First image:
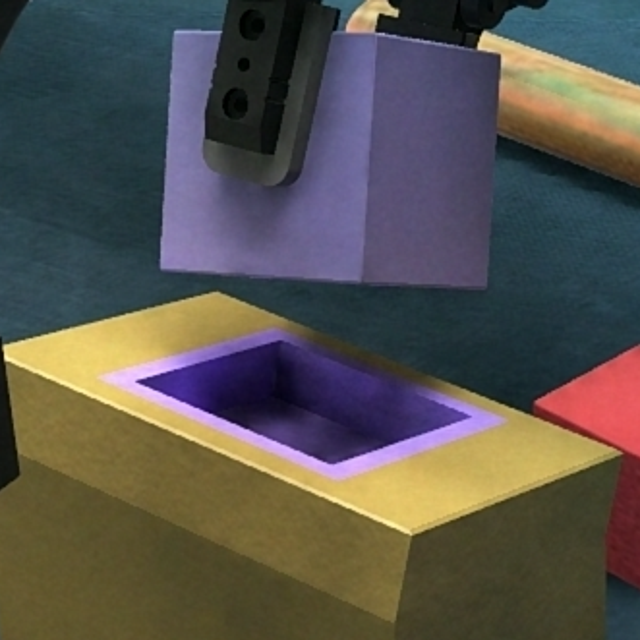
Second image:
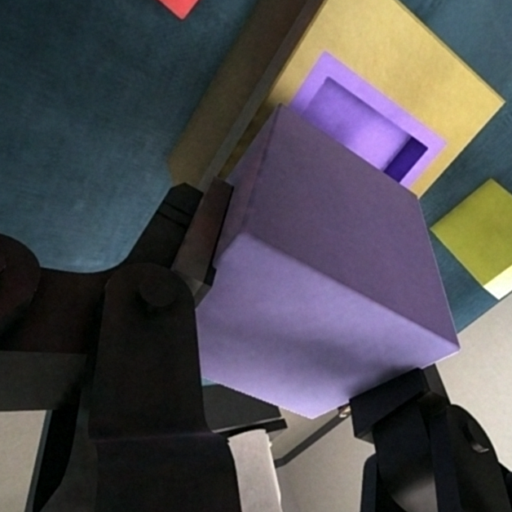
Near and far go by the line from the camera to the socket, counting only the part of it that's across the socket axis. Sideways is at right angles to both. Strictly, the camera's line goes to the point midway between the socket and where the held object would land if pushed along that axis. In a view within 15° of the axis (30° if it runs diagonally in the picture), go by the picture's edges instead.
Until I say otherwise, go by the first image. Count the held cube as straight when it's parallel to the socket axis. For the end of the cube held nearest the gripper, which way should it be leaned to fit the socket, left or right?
right

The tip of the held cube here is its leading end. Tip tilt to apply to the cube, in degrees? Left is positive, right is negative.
+6.5°

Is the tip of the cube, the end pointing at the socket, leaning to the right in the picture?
Yes

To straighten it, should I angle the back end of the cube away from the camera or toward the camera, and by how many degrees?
Toward the camera, 16.7 degrees

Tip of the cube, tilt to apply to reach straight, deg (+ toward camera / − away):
-16.7°

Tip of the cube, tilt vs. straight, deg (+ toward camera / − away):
16.7°

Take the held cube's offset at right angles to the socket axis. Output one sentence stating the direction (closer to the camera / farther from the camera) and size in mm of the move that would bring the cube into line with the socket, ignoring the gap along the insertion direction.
Move it 18.6 mm closer to the camera.

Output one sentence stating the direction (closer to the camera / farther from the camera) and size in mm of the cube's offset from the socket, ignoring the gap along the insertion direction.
The cube is 18.6 mm farther from the camera.
